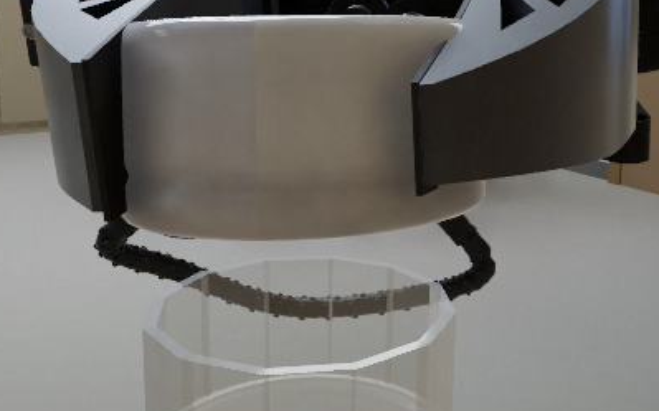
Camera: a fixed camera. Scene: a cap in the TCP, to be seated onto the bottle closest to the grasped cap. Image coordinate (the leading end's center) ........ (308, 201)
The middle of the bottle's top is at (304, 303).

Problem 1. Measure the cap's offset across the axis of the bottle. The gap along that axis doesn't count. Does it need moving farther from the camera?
No.
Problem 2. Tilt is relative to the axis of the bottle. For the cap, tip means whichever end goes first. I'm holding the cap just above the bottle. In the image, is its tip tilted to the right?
Yes
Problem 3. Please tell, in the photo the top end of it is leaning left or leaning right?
left
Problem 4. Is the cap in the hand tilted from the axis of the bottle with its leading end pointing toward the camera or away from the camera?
toward
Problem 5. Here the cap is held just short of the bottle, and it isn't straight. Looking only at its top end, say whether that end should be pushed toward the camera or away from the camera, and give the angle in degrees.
Toward the camera, 5°
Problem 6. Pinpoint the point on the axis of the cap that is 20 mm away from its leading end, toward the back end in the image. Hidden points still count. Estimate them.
(301, 27)
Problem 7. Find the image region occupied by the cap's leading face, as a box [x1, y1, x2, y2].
[118, 174, 484, 242]
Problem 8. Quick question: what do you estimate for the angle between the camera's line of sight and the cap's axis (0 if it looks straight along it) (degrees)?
80°
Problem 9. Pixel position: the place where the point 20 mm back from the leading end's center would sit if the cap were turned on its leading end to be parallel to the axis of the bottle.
(308, 28)
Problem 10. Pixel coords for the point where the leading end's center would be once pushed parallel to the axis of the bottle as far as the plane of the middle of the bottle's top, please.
(307, 297)
